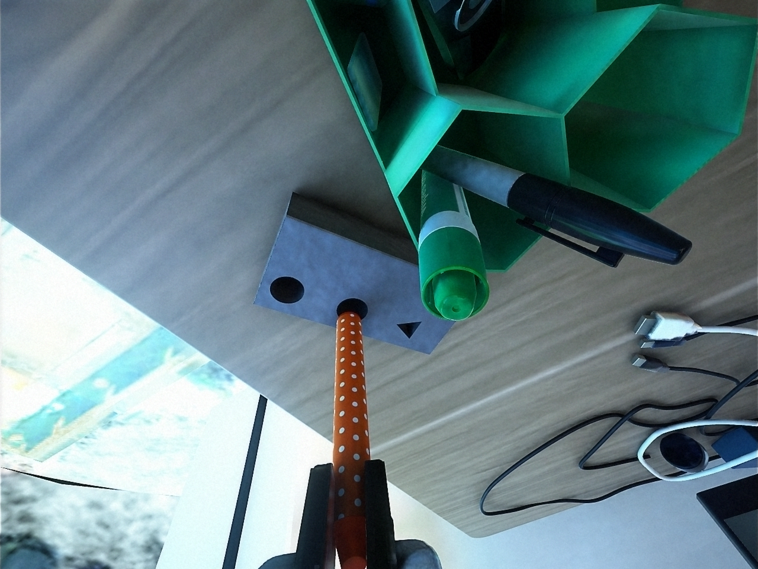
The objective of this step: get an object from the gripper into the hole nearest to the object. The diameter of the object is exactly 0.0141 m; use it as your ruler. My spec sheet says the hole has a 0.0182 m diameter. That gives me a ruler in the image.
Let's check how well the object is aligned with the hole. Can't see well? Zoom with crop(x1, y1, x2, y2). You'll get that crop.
crop(310, 290, 420, 400)
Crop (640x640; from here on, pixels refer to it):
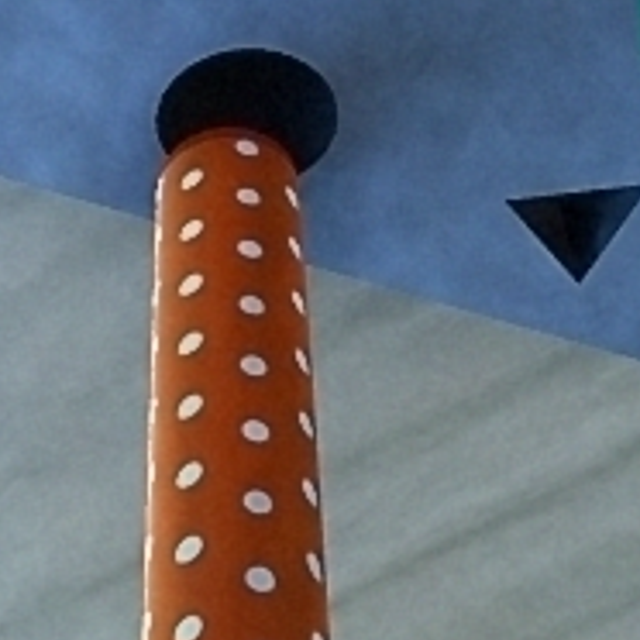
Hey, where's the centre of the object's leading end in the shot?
(228, 179)
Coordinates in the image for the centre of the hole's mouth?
(247, 120)
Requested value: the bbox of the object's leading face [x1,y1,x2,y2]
[159, 124, 297, 233]
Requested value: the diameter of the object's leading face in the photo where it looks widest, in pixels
138 px
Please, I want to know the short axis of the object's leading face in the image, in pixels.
109 px
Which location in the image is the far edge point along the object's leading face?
(231, 233)
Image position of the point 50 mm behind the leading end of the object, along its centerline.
(235, 569)
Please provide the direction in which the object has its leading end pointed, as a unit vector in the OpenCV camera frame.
[-0.08, -0.53, 0.85]
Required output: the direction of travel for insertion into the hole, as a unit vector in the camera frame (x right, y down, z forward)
[-0.11, -0.58, 0.81]
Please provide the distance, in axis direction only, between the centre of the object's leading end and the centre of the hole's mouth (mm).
3.2 mm
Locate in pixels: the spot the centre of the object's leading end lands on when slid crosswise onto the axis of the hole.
(248, 141)
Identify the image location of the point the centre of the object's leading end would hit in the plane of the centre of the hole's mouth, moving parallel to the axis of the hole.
(227, 159)
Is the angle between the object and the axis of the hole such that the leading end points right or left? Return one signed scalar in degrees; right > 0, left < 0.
1
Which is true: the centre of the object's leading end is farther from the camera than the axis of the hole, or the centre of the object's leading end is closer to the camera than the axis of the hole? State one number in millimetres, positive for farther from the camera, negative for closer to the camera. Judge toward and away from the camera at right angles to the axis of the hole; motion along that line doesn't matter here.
4.9
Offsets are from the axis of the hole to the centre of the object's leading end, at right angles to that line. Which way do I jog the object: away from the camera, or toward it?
toward
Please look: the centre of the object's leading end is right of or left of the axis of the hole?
Left
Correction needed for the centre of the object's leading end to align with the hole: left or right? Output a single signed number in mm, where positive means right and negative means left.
2.2
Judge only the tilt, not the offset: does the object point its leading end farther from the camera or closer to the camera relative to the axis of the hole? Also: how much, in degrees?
Farther, 4 degrees
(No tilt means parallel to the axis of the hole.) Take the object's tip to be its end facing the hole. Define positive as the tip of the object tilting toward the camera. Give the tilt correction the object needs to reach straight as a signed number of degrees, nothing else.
4
